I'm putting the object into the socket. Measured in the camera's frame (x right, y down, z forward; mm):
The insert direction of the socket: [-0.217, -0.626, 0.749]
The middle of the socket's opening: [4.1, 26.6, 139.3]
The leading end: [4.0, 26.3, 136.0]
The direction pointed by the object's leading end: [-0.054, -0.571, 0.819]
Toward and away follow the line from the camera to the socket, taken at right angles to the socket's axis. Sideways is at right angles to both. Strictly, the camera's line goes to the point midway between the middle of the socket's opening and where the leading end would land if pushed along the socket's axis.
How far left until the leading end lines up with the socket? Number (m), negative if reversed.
0.000
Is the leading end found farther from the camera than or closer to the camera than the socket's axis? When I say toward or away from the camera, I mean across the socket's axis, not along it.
closer
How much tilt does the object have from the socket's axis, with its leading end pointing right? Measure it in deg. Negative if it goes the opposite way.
8
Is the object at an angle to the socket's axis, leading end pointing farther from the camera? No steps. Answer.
yes
